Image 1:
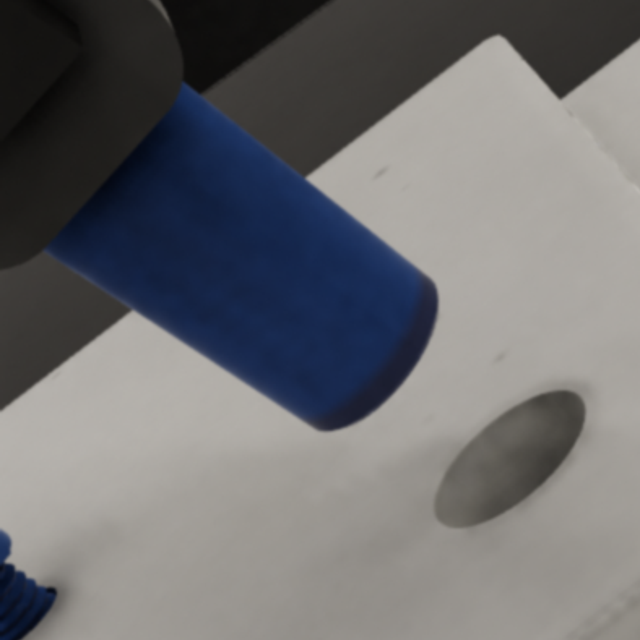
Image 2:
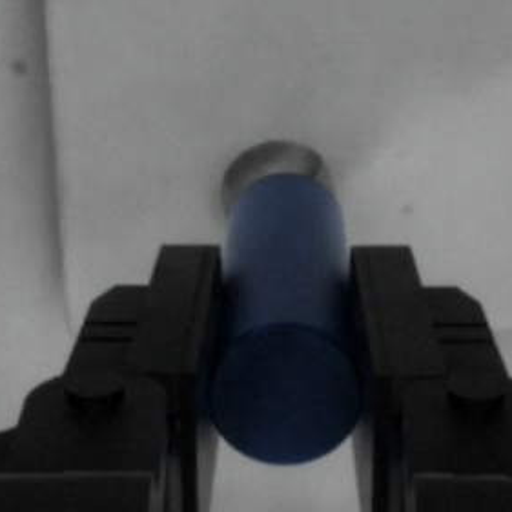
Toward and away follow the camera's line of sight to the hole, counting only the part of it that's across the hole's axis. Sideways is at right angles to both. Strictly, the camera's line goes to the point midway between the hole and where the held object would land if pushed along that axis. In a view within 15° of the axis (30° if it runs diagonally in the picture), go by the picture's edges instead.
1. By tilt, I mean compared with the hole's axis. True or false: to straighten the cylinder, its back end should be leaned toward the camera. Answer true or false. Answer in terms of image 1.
false
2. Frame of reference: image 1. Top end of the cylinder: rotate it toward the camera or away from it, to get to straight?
Away
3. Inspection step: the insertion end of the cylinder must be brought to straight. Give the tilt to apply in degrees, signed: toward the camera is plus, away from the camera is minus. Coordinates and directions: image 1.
4°
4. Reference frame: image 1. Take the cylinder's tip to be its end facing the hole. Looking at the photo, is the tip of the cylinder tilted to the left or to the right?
To the right.
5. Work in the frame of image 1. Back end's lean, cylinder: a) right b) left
b
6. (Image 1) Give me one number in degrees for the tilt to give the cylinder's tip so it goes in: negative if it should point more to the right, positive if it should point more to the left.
+9°
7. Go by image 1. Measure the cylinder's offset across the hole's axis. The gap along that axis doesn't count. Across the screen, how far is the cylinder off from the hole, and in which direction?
1.9 mm to the left
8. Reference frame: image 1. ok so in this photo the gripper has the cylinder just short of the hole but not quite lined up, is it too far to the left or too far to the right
too far to the left
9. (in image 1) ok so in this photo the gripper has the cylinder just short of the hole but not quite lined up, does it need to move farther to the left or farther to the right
farther to the right
